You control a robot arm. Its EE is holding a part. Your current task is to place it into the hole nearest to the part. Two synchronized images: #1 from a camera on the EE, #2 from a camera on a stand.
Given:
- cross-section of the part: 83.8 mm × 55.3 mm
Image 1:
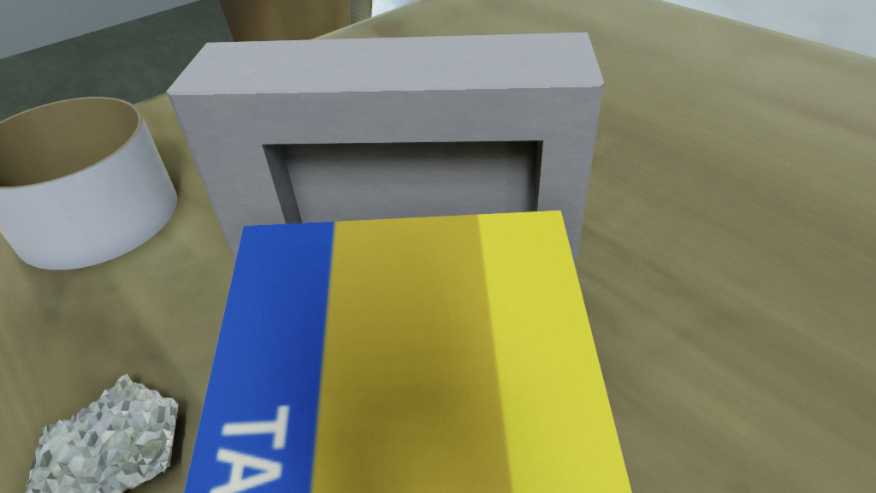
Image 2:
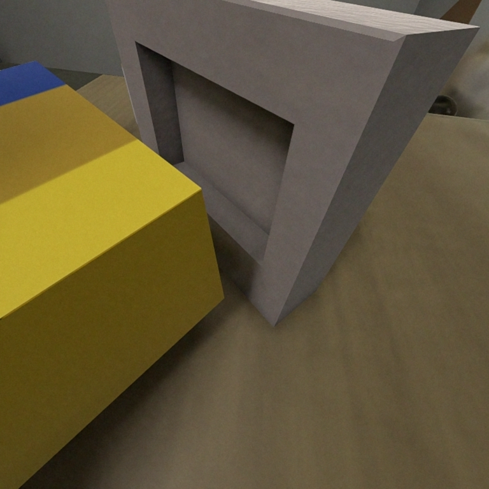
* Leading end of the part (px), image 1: (409, 280)
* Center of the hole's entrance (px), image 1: (408, 215)
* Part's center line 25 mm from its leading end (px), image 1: (410, 354)
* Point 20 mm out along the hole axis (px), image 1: (402, 256)
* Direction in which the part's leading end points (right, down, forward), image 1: [-0.05, -0.77, 0.64]
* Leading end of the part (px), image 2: (137, 188)
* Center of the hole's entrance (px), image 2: (199, 156)
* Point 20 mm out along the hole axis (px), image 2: (152, 171)
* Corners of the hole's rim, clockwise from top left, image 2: (134, 40), (294, 124), (261, 266), (162, 168)
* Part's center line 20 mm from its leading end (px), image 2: (82, 220)
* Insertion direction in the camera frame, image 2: [0.77, -0.45, 0.46]
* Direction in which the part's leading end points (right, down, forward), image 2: [0.70, -0.59, 0.39]
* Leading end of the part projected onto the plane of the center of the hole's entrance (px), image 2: (203, 165)
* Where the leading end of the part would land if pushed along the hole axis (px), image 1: (416, 221)

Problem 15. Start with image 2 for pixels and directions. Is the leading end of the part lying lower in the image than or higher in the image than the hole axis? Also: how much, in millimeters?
3.7 mm lower

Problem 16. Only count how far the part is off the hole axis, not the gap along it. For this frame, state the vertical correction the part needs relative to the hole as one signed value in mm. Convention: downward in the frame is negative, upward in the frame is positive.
+3.7 mm

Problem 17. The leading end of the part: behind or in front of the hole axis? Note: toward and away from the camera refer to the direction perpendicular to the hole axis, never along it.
In front

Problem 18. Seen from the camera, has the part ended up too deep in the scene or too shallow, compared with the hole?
Too shallow

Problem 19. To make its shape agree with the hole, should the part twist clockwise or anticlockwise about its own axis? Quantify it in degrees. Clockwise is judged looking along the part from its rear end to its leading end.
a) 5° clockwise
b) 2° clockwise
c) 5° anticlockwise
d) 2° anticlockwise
d

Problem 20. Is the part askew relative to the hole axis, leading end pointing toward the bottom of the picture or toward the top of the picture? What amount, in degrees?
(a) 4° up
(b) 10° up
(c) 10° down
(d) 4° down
b

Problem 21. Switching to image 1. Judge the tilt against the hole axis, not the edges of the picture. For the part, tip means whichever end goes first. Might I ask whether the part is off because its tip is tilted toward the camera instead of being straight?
Yes
